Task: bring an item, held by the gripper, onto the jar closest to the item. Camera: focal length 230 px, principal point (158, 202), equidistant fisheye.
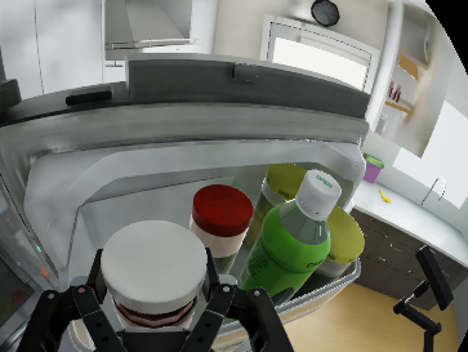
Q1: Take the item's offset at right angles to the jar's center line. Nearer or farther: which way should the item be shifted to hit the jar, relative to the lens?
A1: Nearer
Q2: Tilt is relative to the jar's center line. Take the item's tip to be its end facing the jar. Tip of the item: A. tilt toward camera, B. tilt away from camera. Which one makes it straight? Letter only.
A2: B
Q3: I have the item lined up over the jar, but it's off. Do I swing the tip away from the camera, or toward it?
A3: Away from the camera.
